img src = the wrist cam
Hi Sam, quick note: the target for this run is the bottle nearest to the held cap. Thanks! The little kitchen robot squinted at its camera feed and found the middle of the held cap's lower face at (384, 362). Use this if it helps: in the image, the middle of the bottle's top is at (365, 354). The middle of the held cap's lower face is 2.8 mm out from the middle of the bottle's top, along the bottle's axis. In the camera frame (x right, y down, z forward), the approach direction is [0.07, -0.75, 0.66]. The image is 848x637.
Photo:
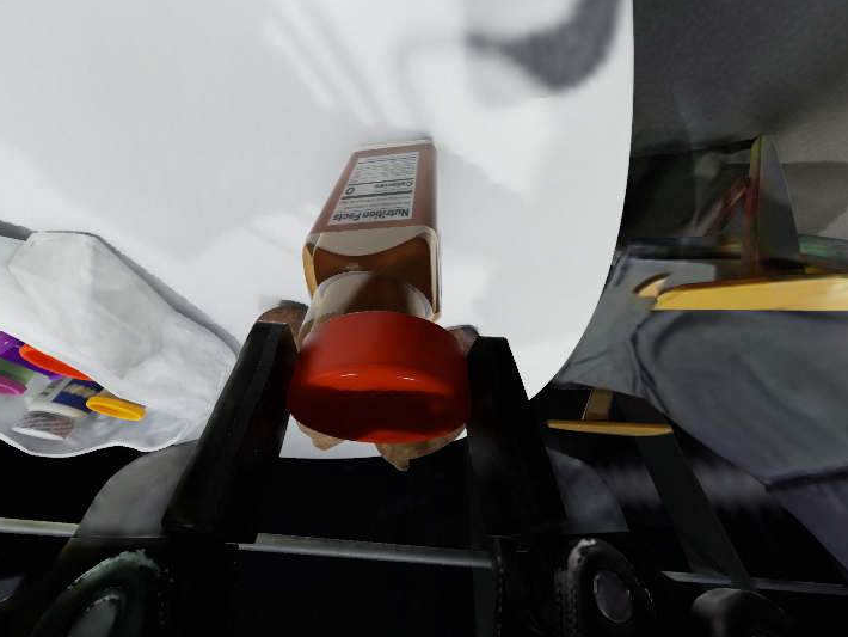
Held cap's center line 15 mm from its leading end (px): (381, 418)
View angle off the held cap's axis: 60.1 degrees
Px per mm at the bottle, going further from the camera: 1.8
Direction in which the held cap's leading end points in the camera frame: [0.01, -0.74, 0.67]
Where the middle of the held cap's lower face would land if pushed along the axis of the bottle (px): (385, 353)

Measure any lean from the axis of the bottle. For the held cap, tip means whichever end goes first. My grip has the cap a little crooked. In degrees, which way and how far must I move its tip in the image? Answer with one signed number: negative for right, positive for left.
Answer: -3.1°

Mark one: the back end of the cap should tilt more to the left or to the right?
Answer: left

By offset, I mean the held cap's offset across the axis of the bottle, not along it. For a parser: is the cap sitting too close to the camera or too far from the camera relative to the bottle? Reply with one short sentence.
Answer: It is too close to the camera.

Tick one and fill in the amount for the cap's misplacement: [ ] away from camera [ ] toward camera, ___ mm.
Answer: Toward camera, 2.1 mm
